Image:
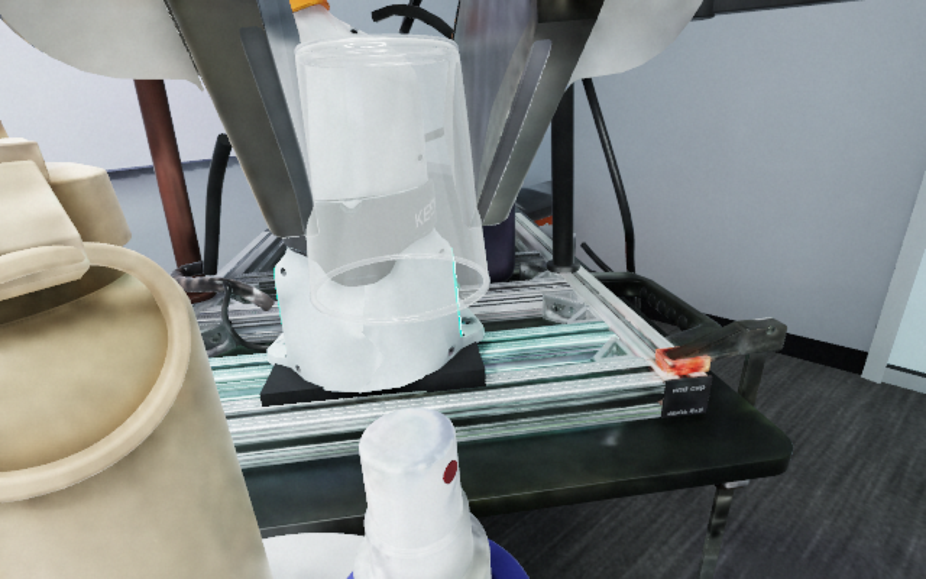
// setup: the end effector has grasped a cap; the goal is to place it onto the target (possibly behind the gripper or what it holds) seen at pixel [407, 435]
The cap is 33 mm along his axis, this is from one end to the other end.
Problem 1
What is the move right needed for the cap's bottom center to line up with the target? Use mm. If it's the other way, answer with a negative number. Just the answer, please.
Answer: -2
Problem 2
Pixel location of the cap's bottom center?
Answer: (401, 285)
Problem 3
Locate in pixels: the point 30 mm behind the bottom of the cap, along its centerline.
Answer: (380, 72)
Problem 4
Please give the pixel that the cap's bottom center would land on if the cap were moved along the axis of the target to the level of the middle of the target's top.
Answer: (418, 439)
